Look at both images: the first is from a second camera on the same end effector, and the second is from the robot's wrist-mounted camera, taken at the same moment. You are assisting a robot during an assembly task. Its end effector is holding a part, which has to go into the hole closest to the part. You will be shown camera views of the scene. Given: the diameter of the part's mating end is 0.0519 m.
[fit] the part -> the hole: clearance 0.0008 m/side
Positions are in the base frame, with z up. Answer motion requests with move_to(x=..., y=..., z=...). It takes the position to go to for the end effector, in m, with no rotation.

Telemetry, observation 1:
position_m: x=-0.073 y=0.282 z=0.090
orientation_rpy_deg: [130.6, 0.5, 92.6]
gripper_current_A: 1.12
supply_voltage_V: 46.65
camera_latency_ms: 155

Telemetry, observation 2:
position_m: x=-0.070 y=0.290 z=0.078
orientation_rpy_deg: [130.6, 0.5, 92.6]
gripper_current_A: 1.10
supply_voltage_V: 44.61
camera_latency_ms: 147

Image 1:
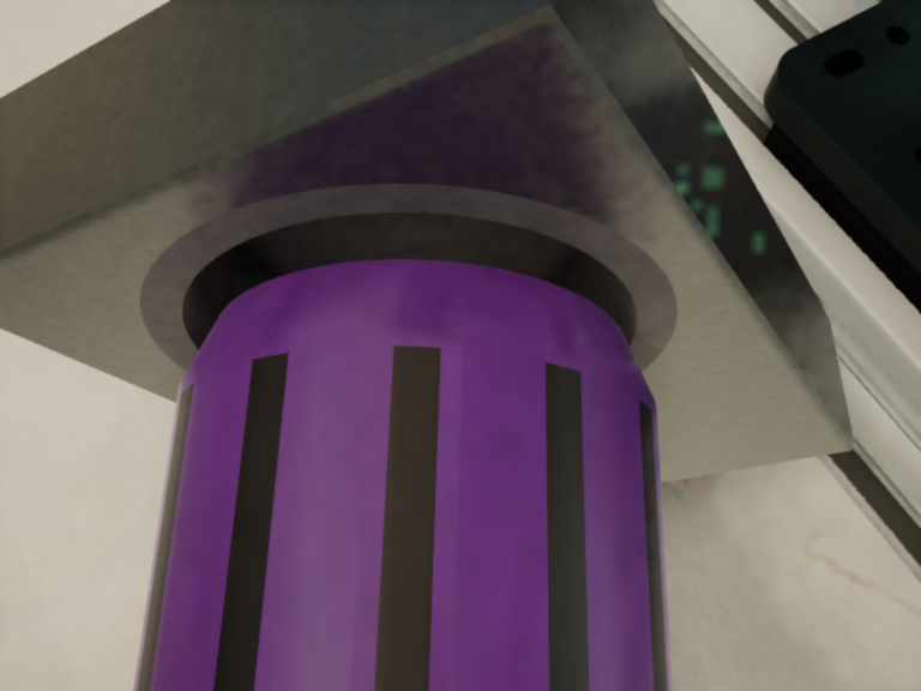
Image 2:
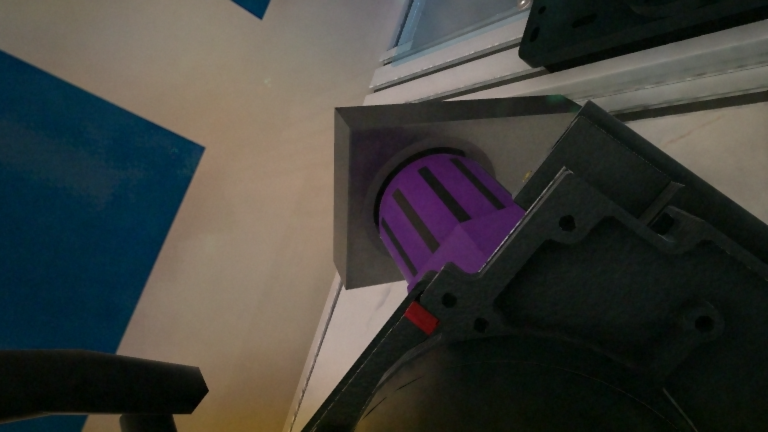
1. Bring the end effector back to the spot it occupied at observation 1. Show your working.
Now at x=-0.070 y=0.290 z=0.078
Move by x=-0.003 y=-0.008 z=0.012
x: -0.070 - 0.003 = -0.073
y: 0.290 - 0.008 = 0.282
z: 0.078 + 0.012 = 0.090
So: move_to(x=-0.073, y=0.282, z=0.090)
